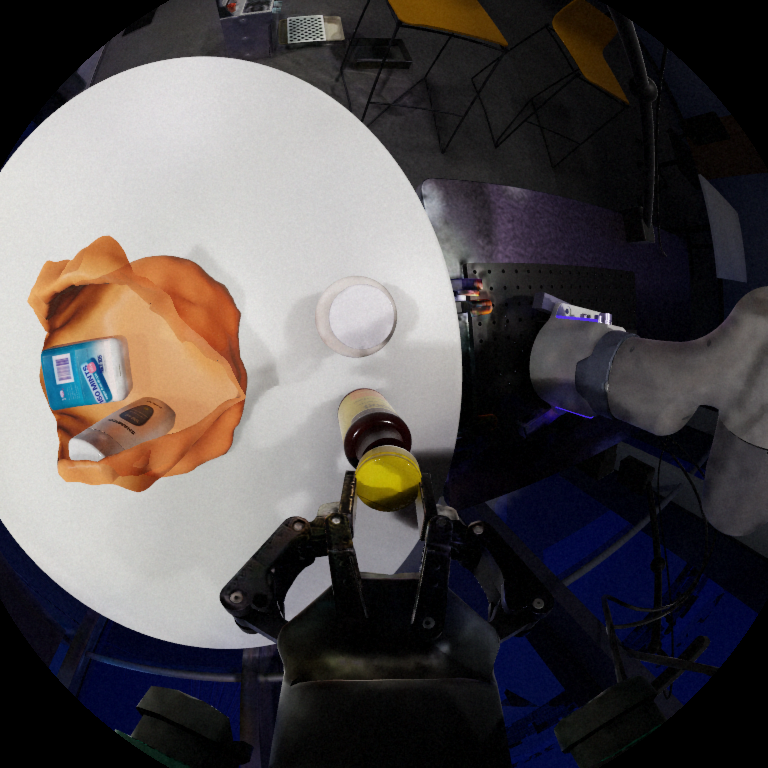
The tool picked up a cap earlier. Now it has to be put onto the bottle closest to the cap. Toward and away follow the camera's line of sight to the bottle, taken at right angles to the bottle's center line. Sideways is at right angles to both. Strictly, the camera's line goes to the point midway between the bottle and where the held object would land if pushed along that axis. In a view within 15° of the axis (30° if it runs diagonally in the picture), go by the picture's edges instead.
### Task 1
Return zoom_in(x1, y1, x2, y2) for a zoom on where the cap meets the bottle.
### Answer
zoom_in(310, 400, 430, 520)
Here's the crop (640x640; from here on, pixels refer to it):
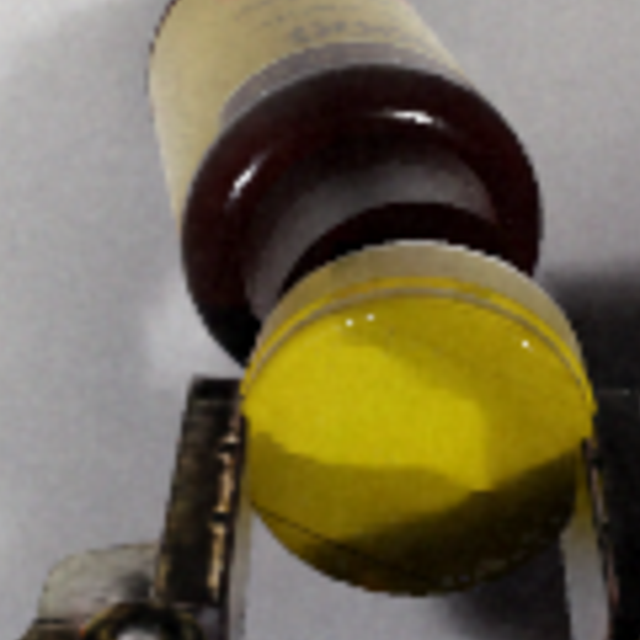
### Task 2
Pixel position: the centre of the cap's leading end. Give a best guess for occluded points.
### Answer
[417, 393]
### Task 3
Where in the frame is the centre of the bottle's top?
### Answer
[405, 324]
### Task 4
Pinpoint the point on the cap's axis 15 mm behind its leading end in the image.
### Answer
[414, 461]
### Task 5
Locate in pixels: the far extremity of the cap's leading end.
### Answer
[475, 522]
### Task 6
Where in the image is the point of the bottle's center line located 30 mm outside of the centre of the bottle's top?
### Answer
[467, 451]
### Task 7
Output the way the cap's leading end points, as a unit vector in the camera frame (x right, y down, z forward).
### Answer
[0.03, -0.23, 0.97]
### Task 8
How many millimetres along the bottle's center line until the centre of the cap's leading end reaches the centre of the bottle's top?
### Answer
7.5 mm
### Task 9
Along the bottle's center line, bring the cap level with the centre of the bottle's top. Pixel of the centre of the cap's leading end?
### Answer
[403, 364]
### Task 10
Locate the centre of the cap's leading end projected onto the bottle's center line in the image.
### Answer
[419, 353]
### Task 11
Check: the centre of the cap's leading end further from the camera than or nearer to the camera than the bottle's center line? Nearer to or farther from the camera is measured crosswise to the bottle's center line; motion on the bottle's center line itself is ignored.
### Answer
further
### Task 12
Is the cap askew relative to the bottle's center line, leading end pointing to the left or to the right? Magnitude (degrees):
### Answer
right, 13°
